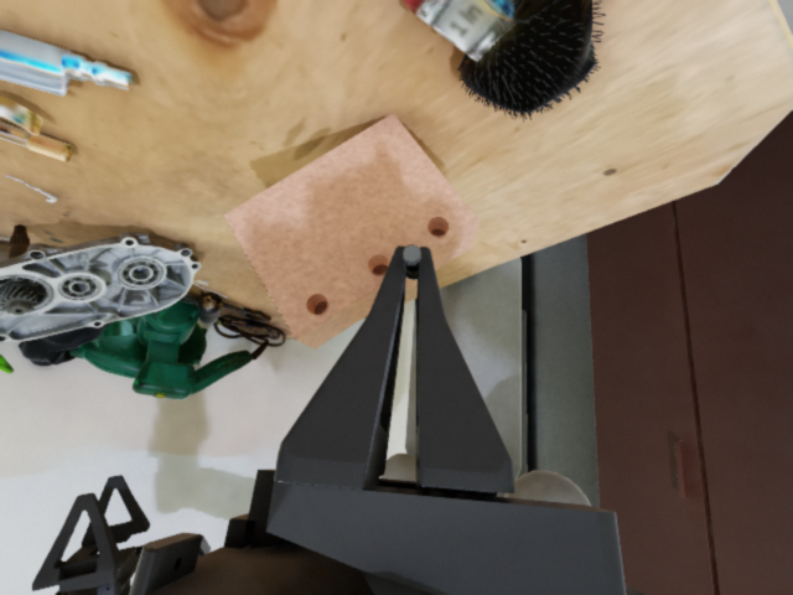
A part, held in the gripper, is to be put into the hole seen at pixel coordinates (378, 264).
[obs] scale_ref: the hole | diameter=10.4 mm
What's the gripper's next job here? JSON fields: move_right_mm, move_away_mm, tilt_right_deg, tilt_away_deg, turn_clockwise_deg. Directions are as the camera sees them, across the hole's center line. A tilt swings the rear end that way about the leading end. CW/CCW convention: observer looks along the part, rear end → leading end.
{"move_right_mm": -14.8, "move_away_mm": 14.5, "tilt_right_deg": 2, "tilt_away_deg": 11, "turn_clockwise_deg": 0}

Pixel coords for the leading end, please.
[413, 270]

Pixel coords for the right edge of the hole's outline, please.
[389, 262]

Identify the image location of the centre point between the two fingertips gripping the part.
[413, 254]

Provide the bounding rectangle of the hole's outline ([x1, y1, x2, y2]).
[368, 254, 389, 274]

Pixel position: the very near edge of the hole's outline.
[380, 274]

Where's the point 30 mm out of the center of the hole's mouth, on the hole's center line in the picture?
[370, 240]

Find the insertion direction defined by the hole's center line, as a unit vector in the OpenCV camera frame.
[0.07, 0.26, 0.96]

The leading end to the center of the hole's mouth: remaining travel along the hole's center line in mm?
23.6 mm

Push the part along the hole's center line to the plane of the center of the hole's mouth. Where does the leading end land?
[414, 286]

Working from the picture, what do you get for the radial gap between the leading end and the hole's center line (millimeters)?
20.7 mm
